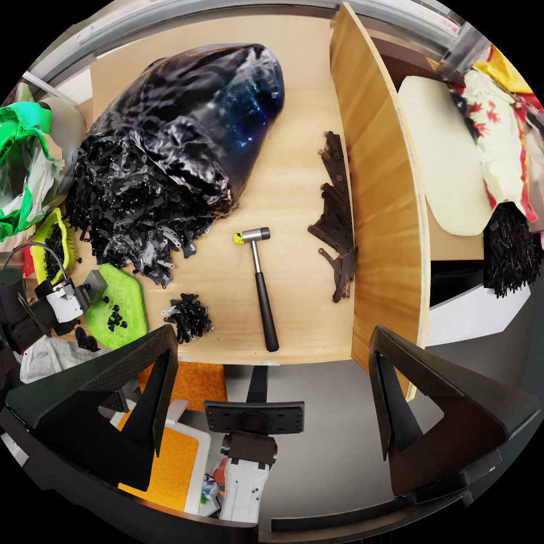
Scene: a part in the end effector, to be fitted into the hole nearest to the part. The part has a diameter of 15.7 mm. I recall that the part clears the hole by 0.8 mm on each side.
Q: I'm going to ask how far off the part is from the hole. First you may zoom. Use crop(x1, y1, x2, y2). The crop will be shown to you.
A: crop(40, 240, 140, 340)
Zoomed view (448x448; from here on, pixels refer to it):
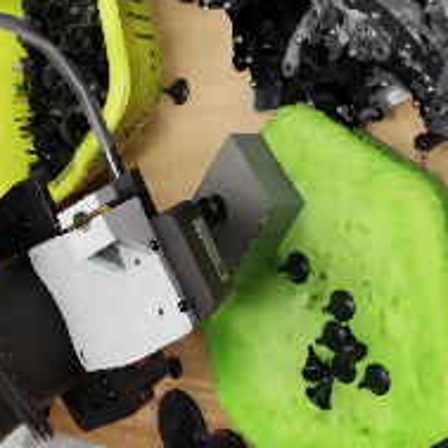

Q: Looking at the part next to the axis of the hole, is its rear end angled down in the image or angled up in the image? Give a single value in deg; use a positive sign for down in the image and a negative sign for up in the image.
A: +13

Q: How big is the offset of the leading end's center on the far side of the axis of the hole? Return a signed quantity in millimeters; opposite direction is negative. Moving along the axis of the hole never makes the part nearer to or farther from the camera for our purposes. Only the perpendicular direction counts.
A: 0

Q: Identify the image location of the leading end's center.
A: (209, 212)

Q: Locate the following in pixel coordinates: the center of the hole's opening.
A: (216, 211)

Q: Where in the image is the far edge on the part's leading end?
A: (198, 214)

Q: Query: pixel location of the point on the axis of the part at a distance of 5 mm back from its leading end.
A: (204, 215)

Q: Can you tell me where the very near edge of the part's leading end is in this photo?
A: (221, 210)

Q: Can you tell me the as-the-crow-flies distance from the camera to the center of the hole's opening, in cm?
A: 53.1 cm

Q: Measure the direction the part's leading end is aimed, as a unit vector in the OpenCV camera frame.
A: [-0.21, -0.22, 0.95]

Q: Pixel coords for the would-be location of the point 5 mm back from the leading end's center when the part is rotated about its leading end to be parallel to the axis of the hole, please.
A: (202, 212)

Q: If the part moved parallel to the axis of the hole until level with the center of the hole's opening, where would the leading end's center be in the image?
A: (216, 211)
